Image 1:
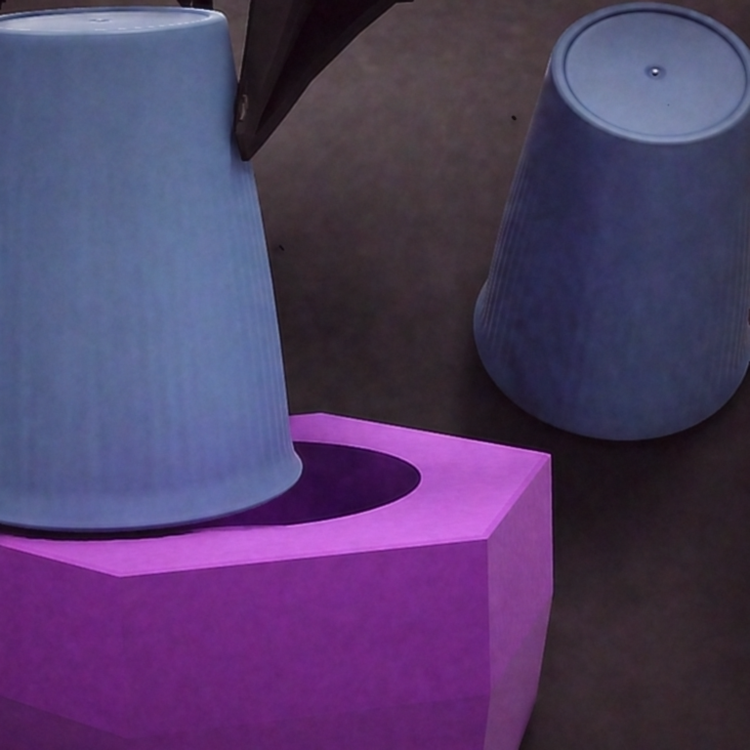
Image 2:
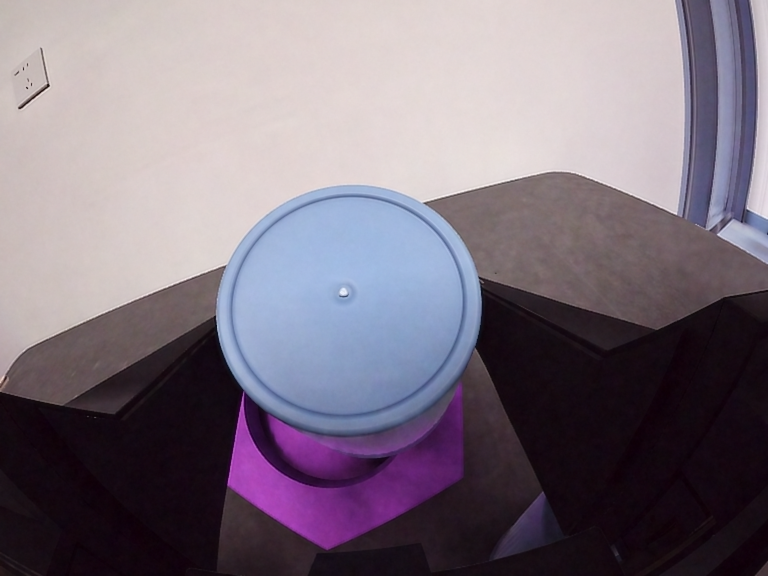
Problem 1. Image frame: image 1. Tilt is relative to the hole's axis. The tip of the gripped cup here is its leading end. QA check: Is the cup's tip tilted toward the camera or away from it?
The tip is tilted 3° away from the camera.
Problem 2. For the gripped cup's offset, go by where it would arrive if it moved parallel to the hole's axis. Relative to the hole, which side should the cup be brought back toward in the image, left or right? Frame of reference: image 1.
Right
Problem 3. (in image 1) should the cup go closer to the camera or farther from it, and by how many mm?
farther from the camera, 6.7 mm
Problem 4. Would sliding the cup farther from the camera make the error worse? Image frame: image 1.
No
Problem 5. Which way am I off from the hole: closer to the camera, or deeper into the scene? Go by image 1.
Closer to the camera.
